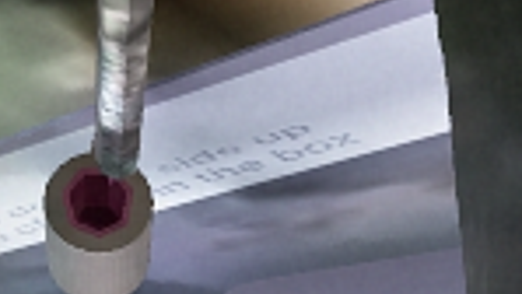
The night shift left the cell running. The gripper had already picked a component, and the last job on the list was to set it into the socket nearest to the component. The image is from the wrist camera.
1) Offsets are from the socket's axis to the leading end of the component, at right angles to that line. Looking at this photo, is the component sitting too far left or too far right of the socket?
It's sitting too far right.

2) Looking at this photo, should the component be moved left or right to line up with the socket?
It should be moved left.

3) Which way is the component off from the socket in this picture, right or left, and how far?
Right, 2.7 mm

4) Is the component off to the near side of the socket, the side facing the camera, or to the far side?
far

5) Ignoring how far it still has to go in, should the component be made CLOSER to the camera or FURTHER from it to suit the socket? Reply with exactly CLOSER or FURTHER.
CLOSER
